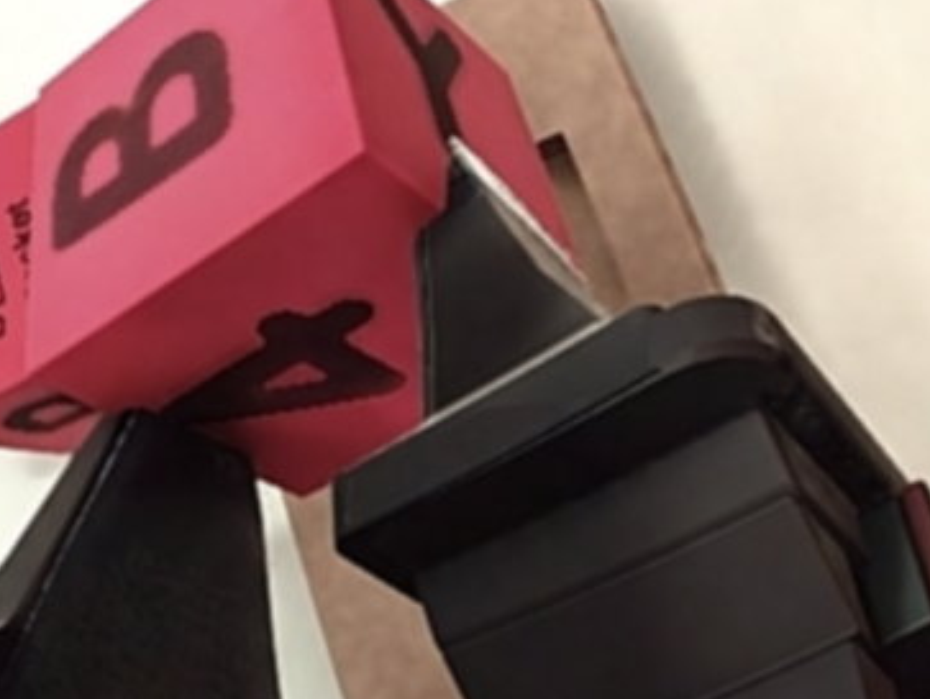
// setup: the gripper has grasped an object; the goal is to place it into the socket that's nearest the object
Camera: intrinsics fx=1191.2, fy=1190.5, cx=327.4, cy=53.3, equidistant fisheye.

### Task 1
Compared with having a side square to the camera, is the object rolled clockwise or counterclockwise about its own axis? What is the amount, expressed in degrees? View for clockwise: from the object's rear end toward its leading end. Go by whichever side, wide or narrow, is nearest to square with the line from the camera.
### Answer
Clockwise, 33°
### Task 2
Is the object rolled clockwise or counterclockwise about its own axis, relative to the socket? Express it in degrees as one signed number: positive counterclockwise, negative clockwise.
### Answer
4
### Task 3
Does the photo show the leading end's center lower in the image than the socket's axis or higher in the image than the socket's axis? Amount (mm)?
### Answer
Higher, 4.5 mm
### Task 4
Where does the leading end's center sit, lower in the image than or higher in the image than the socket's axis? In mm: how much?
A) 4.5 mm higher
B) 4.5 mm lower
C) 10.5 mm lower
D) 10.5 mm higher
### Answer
A
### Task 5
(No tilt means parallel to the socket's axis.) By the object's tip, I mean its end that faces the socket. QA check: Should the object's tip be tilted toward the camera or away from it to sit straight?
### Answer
The tip should be tilted 22° away from the camera.
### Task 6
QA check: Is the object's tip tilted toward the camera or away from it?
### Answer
The tip is tilted 22° toward the camera.
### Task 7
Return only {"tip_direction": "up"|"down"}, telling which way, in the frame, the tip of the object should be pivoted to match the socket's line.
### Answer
{"tip_direction": "up"}
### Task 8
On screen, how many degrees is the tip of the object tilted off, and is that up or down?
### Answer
8°, down
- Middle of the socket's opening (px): (471,336)
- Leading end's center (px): (411,281)
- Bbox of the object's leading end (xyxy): [265, 71, 606, 501]
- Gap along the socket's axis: 35.4 mm
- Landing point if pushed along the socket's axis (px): (483,312)
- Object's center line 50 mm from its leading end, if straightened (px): (249,208)
